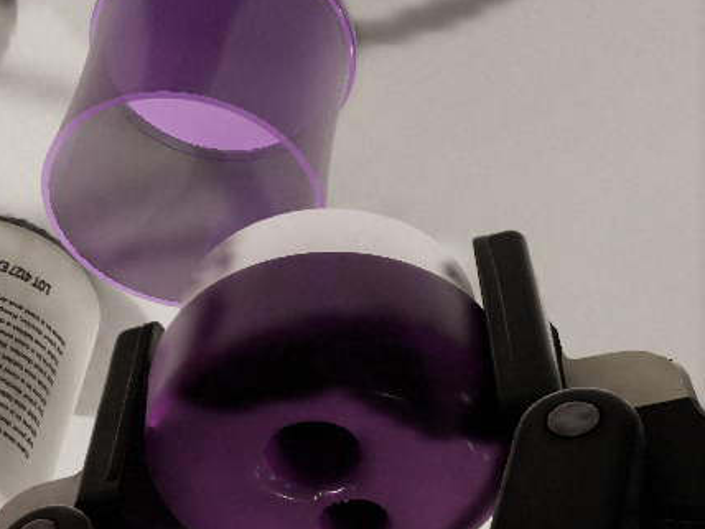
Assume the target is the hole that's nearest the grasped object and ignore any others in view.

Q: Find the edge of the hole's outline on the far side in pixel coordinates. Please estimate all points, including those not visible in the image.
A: (169,301)

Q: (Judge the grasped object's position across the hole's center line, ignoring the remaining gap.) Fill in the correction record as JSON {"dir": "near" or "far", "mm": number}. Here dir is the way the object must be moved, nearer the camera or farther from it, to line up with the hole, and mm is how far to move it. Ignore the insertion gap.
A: {"dir": "far", "mm": 4.3}

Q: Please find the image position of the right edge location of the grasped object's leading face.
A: (472,342)

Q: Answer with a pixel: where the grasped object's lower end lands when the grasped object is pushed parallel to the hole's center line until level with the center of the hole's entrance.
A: (339,216)

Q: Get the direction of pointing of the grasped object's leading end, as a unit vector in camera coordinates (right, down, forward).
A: [0.06, -0.64, 0.76]

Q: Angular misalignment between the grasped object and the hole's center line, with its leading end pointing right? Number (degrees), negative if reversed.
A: -6

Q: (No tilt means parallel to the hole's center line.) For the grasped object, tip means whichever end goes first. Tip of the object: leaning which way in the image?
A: Left

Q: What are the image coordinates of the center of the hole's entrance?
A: (181,208)

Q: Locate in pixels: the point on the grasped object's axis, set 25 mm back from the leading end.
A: (332,468)

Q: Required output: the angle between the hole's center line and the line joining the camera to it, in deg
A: 43°

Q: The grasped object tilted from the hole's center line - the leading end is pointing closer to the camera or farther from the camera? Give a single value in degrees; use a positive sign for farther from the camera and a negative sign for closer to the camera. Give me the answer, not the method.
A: 5

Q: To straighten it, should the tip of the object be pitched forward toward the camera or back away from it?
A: The tip should be pitched forward toward the camera.

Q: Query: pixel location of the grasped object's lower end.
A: (326,325)

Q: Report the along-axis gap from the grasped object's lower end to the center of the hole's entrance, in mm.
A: 21.9 mm

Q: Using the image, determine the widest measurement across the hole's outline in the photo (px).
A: 272 px

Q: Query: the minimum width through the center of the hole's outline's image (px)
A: 198 px

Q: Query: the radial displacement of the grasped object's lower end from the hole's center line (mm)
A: 23.7 mm
